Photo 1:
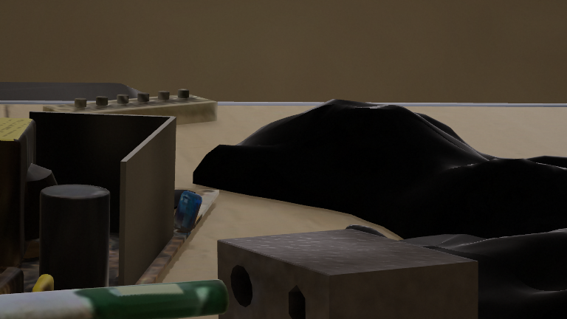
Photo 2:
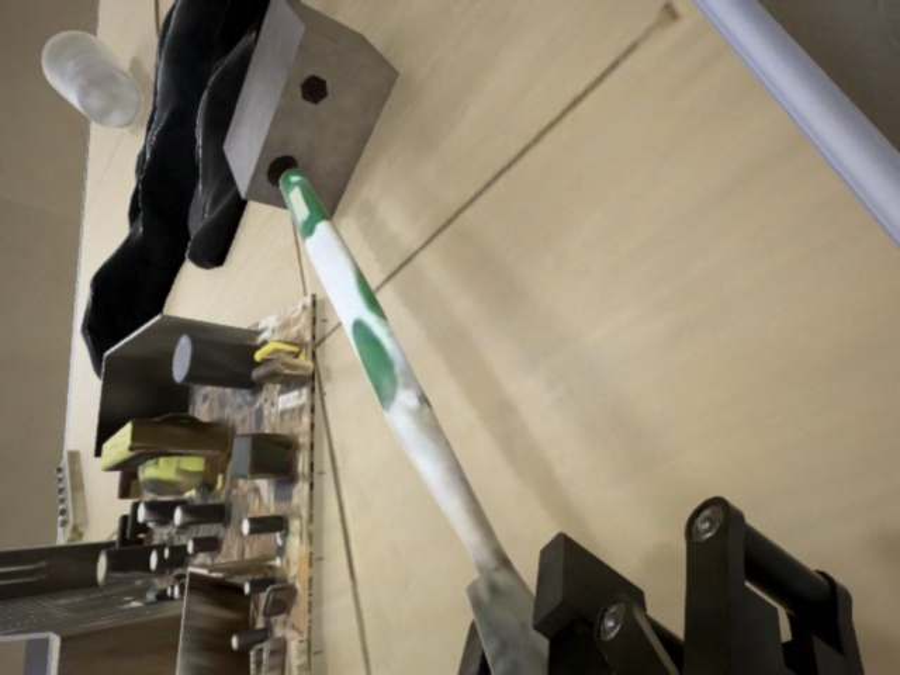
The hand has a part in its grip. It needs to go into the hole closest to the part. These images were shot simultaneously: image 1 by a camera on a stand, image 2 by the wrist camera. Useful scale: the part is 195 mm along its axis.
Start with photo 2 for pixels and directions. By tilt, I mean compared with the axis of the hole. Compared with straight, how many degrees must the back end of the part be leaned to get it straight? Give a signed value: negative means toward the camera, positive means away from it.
+2°
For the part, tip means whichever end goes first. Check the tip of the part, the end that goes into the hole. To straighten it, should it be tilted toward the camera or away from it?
Toward the camera
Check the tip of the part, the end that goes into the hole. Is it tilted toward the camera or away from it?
Away from it
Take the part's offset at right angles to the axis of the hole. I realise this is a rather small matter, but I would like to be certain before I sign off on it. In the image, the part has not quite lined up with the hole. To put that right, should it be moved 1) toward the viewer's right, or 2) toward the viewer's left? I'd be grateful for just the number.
2
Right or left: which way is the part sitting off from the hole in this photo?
right
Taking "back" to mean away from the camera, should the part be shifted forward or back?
forward
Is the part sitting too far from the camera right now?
Yes
